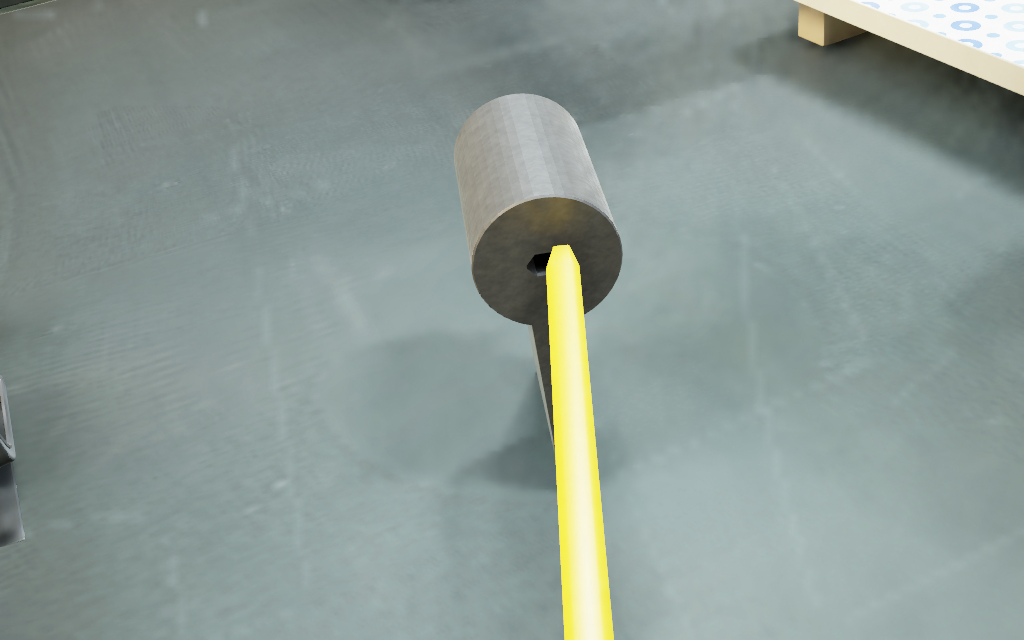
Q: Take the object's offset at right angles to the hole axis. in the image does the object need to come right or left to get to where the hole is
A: left
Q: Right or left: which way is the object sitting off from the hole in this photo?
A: right
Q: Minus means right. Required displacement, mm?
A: 3.6 mm
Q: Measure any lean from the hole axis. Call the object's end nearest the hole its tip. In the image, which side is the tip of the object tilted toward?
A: Right
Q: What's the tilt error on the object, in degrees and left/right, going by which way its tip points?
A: 6° right
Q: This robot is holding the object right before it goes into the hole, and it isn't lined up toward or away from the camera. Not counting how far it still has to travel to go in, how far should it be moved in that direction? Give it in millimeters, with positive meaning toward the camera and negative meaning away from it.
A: -5.6 mm
